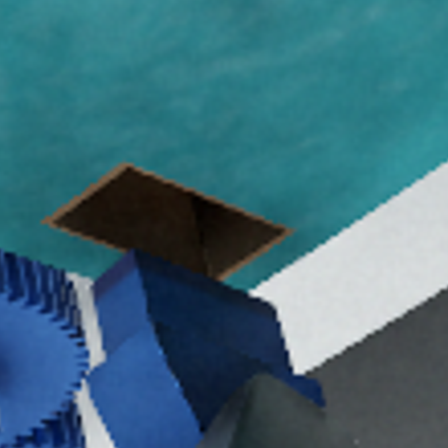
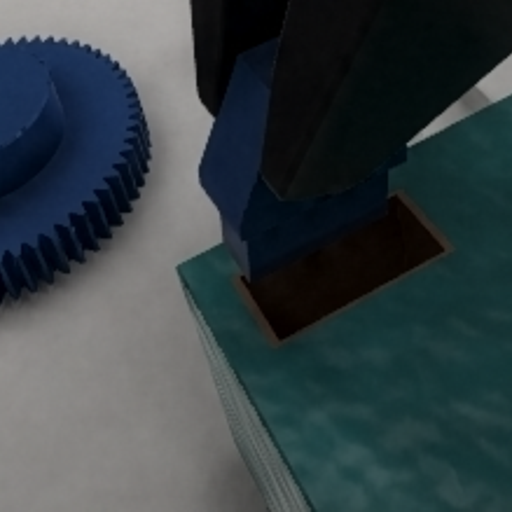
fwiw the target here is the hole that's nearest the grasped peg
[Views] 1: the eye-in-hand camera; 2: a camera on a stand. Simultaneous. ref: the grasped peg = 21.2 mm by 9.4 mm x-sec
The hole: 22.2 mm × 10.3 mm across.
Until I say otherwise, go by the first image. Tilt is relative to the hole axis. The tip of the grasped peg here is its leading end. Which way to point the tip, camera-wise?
Toward the camera.

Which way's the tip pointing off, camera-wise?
Away from the camera.

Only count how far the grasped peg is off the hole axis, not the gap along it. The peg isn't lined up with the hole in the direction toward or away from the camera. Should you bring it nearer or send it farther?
Nearer

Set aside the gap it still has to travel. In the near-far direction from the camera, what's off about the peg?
It's too far from the camera.

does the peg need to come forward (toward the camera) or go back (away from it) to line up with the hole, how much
forward, 3 mm

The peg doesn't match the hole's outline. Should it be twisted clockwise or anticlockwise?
clockwise

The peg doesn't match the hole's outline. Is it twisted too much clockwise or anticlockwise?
anticlockwise

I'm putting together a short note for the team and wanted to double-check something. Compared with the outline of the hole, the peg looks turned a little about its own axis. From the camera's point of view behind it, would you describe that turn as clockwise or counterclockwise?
Counterclockwise
